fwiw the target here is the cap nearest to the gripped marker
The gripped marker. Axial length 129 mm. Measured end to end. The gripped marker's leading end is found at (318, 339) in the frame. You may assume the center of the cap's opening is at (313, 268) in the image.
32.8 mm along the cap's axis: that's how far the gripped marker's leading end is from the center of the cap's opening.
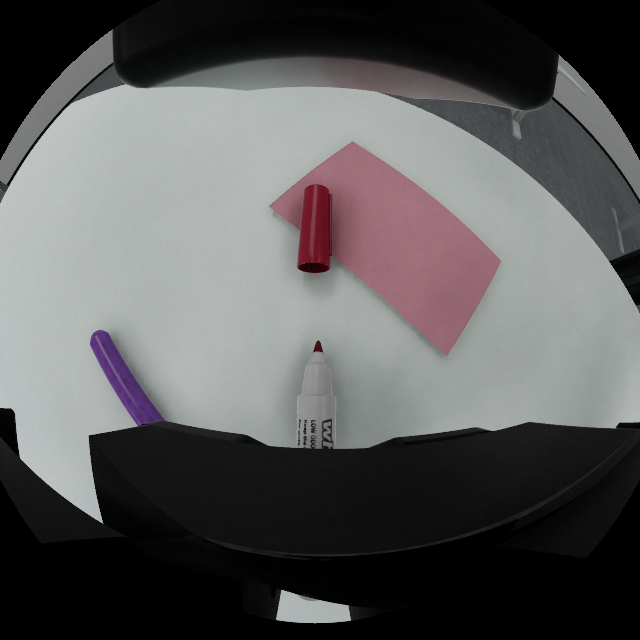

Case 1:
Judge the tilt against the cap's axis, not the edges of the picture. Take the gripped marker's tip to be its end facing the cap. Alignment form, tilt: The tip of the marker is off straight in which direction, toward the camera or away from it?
The tip is off straight by 13° away from the camera.

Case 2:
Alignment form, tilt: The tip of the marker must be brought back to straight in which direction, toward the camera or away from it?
The tip must be brought back 13° toward the camera.

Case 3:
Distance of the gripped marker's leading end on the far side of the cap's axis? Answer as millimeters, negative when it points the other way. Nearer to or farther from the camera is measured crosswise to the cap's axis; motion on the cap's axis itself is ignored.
2.0

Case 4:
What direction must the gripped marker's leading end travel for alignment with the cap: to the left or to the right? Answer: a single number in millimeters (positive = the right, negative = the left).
-3.1

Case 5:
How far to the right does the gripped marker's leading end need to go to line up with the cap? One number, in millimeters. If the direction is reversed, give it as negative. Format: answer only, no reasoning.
-3.1
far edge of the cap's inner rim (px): (313, 272)
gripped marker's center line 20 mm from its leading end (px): (317, 384)
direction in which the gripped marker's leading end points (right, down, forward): [0.02, -0.93, 0.36]
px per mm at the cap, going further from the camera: 0.7
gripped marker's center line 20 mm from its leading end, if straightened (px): (317, 384)
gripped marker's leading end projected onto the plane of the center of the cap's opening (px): (320, 269)
